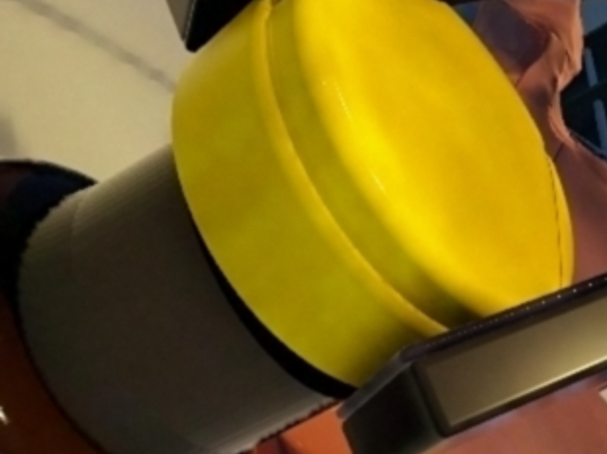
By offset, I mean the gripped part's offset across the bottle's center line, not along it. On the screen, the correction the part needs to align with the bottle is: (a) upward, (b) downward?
(b) downward
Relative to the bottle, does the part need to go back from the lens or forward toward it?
Back from the lens, 2.3 mm.
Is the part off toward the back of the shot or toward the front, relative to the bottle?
Toward the front
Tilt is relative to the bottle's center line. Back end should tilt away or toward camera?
away
